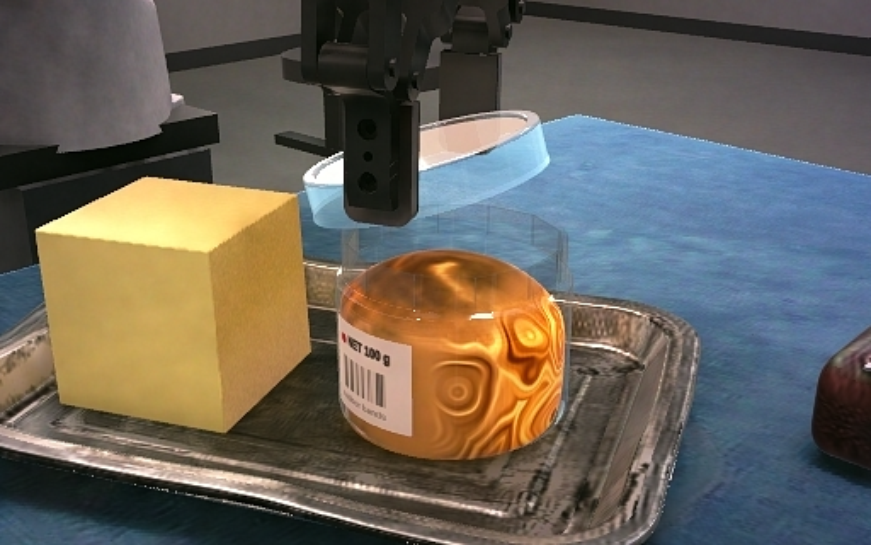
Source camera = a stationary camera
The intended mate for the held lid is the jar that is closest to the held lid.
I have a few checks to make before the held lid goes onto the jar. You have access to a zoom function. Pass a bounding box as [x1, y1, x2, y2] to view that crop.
[250, 0, 740, 490]
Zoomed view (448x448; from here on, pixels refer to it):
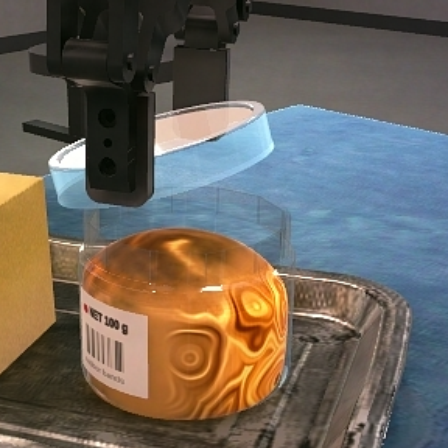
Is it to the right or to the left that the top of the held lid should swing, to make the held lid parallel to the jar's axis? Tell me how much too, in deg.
14° right
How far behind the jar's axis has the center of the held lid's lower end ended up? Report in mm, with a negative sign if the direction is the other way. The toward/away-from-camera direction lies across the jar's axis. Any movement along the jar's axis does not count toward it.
3
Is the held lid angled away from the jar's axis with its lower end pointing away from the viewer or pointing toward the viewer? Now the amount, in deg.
4° toward
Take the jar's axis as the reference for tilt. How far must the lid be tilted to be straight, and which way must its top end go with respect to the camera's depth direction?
4 degrees, top end toward the camera
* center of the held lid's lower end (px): [165, 170]
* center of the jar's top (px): [187, 216]
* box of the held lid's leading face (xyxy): [57, 136, 273, 209]
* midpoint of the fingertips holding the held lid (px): [164, 177]
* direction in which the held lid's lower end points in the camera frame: [0.25, 0.93, 0.28]
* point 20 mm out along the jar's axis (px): [187, 165]
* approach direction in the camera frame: [0.00, 0.93, 0.37]
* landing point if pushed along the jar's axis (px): [165, 213]
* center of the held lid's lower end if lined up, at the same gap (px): [187, 173]
